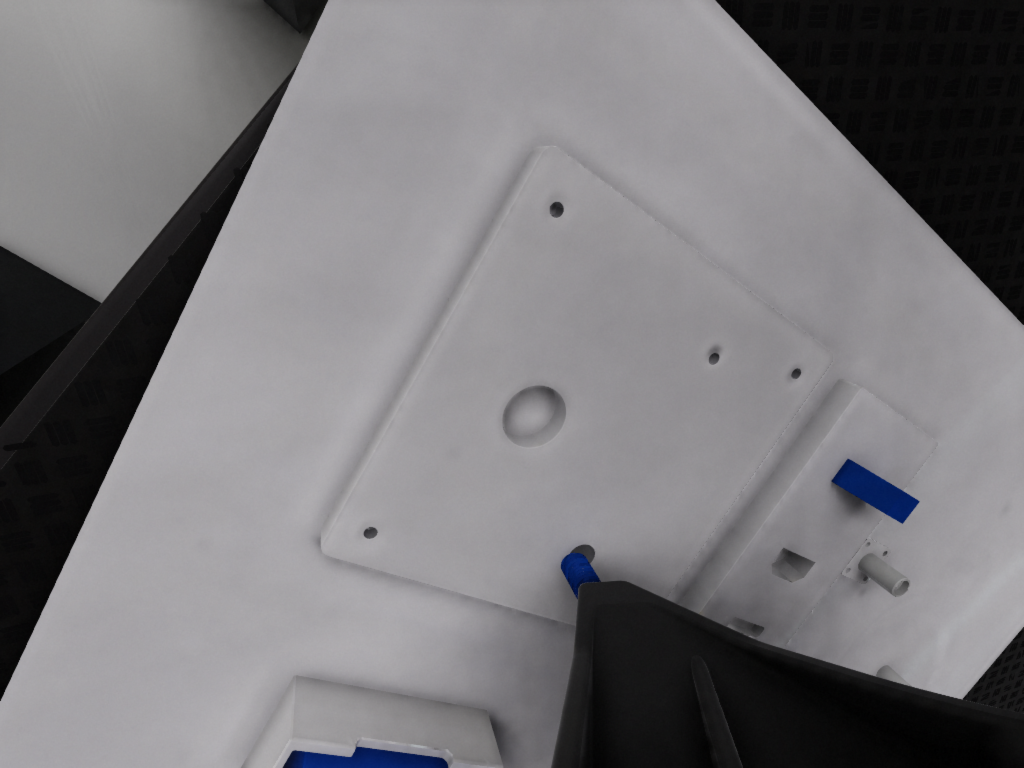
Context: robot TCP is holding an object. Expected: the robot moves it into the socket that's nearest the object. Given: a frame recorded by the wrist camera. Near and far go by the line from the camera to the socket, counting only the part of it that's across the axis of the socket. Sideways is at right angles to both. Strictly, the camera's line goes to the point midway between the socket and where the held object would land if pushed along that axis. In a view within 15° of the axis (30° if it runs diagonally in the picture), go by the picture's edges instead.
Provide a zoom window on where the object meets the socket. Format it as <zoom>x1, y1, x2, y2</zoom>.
<zoom>520, 490, 620, 590</zoom>
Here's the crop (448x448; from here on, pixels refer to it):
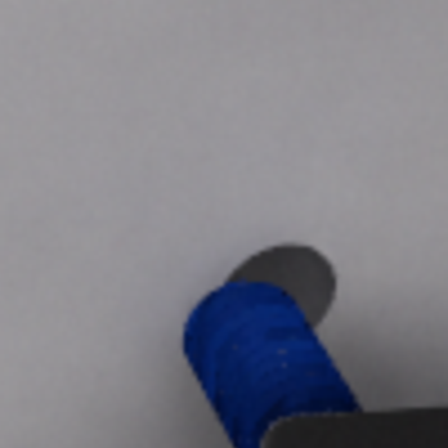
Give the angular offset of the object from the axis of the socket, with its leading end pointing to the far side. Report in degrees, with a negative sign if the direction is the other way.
8
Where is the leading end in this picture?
(241, 330)
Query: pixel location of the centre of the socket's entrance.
(276, 301)
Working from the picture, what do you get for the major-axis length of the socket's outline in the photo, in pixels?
128
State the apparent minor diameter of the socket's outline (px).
95
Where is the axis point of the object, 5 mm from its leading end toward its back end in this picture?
(267, 375)
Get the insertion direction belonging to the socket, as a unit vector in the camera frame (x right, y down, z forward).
[-0.29, -0.35, 0.89]
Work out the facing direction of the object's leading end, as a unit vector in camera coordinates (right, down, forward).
[-0.22, -0.25, 0.94]
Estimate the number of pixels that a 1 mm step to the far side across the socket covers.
11.4
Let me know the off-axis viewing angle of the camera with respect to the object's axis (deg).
37
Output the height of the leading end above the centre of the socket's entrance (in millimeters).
2
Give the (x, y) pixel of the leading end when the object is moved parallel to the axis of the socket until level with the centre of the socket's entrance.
(231, 315)
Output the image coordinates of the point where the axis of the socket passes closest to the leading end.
(286, 316)
